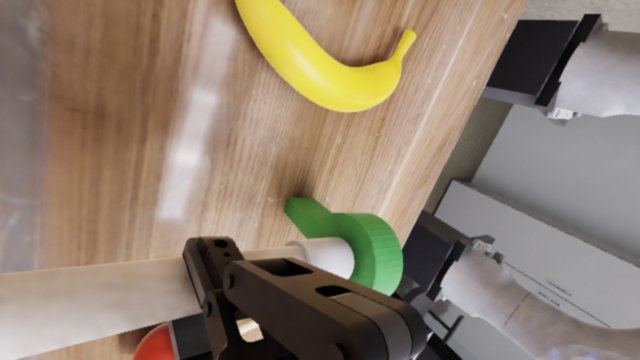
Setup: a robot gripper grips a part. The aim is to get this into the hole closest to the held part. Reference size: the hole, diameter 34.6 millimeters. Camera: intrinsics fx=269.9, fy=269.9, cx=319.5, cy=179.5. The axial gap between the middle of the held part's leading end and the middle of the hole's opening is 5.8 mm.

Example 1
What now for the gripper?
Swing the part's rear end 6 degrees away from the camera, pivoting on its leading end. Shift the part 5 mm away from the camera. Then push it straight in.
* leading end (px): (336, 259)
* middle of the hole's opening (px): (338, 259)
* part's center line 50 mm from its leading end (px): (286, 268)
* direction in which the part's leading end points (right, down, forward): [0.68, 0.10, 0.72]
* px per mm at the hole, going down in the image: 1.3
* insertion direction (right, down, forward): [0.75, 0.08, 0.65]
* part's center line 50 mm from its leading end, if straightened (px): (281, 268)
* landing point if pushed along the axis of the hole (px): (341, 258)
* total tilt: 6 degrees
